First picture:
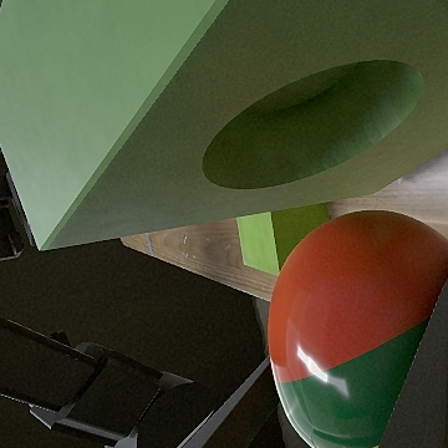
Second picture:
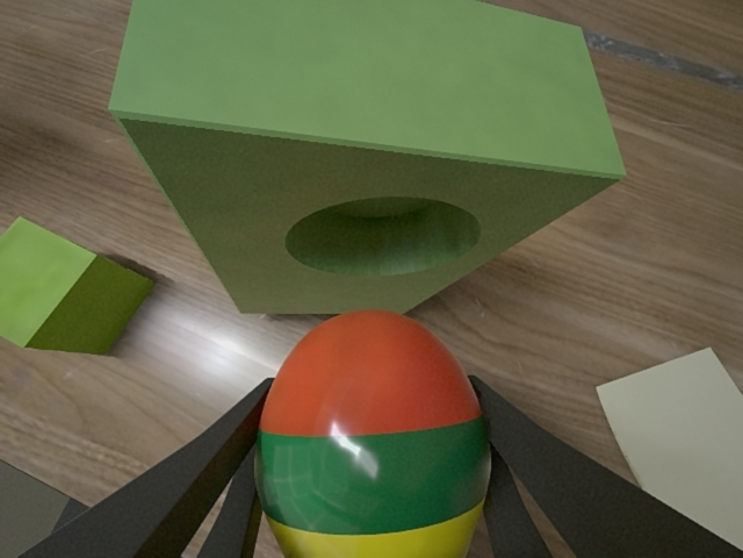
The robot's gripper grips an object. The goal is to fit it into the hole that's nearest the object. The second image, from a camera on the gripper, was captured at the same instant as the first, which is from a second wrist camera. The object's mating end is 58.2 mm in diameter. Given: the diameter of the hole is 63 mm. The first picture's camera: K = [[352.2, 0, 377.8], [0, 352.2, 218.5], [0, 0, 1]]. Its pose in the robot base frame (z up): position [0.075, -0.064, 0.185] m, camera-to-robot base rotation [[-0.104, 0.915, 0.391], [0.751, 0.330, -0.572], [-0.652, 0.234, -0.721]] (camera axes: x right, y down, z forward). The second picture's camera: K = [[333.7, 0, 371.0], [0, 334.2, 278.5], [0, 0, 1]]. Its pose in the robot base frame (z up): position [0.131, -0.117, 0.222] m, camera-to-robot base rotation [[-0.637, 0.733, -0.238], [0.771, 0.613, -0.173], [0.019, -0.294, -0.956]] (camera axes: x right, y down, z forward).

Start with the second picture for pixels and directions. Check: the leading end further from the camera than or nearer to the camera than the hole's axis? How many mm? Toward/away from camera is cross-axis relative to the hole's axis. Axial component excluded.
Nearer, 4.1 mm
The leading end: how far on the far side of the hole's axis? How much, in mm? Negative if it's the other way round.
-4.1
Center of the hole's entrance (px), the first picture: [320, 137]
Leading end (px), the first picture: [331, 220]
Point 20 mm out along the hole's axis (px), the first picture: [351, 201]
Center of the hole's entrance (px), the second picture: [382, 247]
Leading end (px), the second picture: [366, 311]
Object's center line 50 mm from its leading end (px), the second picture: [375, 502]
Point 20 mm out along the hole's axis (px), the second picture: [386, 306]
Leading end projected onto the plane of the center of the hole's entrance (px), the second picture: [363, 243]
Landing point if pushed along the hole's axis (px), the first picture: [299, 150]
